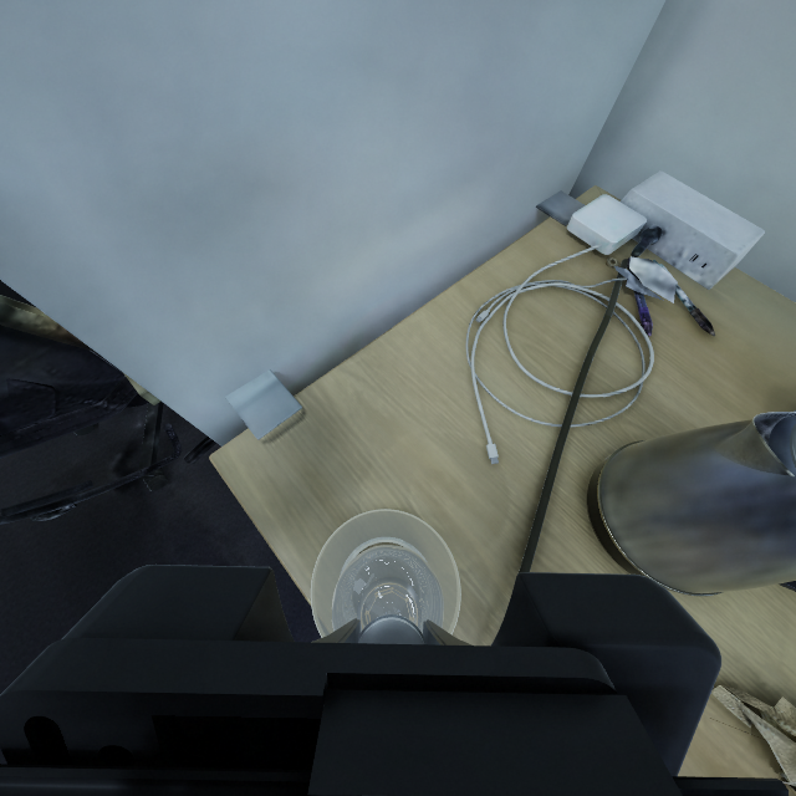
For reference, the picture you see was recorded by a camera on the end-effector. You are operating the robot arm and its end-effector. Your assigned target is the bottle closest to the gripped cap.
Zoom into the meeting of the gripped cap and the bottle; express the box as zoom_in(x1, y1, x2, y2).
zoom_in(310, 530, 500, 720)
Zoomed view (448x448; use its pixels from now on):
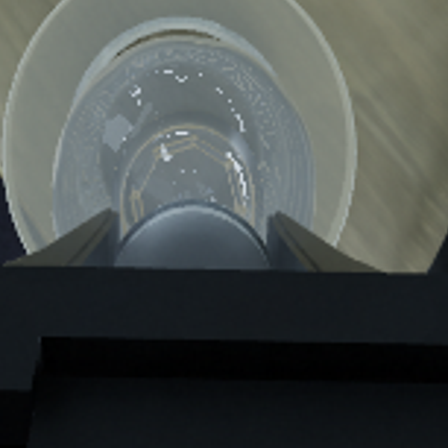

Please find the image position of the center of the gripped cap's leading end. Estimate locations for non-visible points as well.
(191, 306)

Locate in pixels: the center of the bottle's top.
(188, 204)

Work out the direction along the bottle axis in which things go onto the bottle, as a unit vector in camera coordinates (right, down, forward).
[-0.04, 0.44, 0.90]

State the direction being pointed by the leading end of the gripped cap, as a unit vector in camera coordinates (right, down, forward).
[-0.01, 0.49, 0.87]

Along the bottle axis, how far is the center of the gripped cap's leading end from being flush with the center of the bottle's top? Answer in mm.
Hard to tell when looking along the axis: about 11 to 30 mm. A side view would help.

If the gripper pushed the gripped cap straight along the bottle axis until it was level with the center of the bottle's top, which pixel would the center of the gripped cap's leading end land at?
(189, 279)

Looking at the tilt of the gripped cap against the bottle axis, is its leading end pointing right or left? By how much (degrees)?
Unclear from this view: probably between 29° left and 6° right. I'd look again from closer, or from another side.

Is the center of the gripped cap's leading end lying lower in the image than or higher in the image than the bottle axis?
lower

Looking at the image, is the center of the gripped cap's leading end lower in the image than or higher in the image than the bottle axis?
lower

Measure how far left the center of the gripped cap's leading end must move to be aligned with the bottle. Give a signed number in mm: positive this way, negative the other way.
0.3

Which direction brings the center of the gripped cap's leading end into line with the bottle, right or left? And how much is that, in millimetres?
0.3 mm left

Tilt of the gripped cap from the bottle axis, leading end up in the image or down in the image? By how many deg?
Hard to tell from this view: probably between 1° up and 34° down. I'd look again from closer, or from another side.
